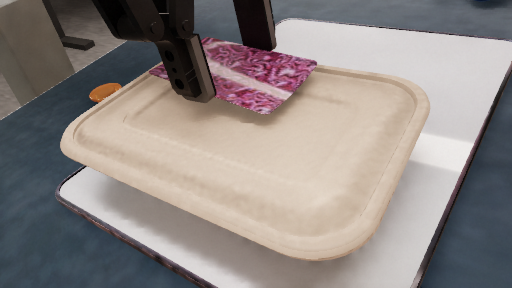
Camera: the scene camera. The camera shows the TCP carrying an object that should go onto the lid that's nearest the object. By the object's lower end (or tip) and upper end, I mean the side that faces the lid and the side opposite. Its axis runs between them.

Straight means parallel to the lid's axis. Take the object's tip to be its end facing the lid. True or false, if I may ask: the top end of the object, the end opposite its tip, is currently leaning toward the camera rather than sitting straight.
True
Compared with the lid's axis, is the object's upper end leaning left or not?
No
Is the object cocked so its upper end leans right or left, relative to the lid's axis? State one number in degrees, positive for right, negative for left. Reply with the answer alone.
5
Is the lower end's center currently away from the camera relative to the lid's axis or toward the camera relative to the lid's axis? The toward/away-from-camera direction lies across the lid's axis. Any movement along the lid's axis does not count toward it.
Away
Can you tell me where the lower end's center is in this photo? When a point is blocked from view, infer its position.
(234, 71)
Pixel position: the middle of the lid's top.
(236, 115)
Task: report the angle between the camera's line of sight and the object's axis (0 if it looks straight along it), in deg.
60°
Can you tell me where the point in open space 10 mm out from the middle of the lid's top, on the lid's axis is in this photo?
(233, 100)
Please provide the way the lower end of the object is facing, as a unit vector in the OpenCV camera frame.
[0.07, 0.76, 0.64]
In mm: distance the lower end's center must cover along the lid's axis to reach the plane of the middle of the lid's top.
11.0 mm
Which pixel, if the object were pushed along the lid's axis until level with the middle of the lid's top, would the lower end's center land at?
(237, 87)
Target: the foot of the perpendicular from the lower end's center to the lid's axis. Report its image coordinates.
(233, 98)
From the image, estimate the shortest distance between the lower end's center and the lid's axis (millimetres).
31.4 mm
